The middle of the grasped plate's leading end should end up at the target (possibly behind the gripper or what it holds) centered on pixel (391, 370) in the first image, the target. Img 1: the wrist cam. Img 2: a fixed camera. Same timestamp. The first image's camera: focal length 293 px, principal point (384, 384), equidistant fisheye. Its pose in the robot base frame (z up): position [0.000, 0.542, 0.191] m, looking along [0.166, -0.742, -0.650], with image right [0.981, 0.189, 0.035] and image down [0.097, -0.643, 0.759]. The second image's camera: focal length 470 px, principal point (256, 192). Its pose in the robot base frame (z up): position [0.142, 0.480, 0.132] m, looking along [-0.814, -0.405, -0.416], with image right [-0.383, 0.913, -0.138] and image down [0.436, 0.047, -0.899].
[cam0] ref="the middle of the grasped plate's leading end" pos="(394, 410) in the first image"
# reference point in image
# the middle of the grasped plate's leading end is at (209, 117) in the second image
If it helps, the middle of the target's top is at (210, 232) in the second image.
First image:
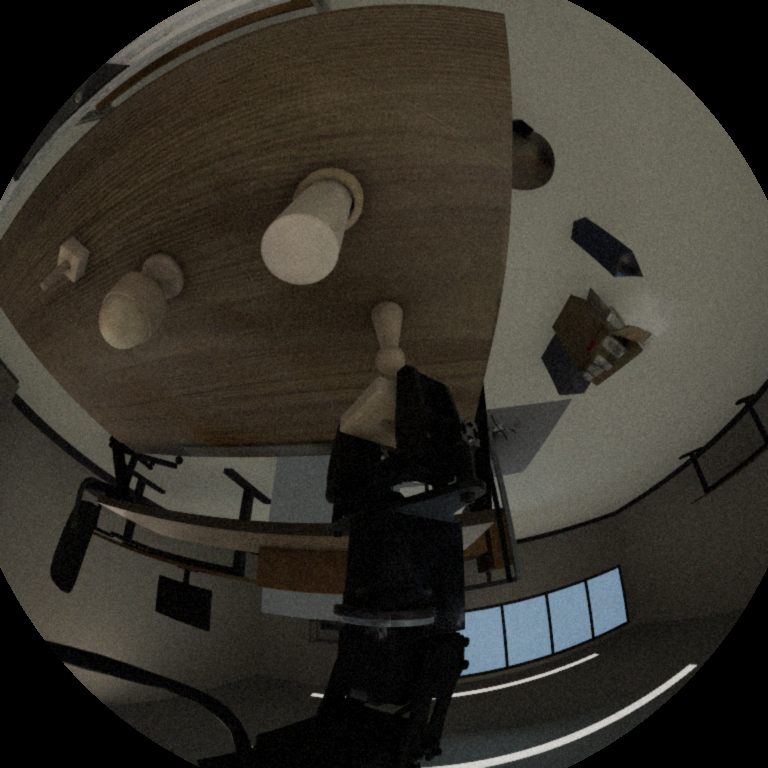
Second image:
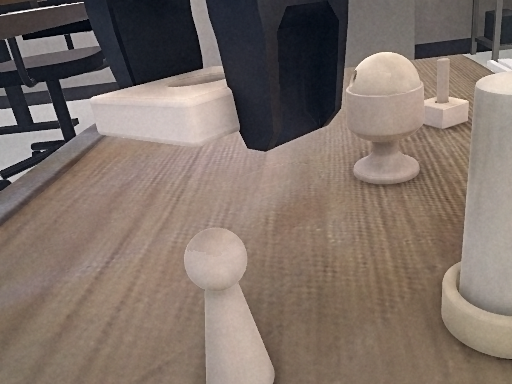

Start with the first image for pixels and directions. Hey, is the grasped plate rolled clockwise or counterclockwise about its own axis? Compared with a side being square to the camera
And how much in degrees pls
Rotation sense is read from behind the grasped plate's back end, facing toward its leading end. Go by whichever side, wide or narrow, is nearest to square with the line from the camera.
32.1° clockwise
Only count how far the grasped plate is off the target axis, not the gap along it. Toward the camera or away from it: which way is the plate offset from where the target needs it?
Toward
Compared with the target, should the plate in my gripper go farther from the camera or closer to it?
It should go farther from the camera.
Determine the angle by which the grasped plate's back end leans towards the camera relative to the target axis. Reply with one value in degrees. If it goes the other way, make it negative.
-1.1
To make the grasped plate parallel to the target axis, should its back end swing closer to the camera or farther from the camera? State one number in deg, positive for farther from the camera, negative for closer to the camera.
-1.1
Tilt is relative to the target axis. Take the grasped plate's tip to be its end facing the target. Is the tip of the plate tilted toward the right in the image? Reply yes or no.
yes
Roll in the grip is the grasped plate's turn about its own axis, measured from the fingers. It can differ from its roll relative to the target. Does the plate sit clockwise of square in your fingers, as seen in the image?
No
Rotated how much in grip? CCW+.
+5.7°
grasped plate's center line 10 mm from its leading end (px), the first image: (394, 426)
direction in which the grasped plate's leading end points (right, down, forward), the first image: [0.02, -0.77, 0.63]
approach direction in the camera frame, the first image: [-0.03, -0.76, 0.65]
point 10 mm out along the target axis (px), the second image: (204, 203)
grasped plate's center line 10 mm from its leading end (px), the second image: (202, 80)
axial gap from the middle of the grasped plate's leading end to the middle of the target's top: 36 mm
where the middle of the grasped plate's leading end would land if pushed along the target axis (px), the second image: (230, 232)
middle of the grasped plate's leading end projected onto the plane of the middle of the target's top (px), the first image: (391, 363)
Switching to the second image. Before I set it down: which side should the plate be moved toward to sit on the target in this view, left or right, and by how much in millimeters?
Left, 6 millimeters
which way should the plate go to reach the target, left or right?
left
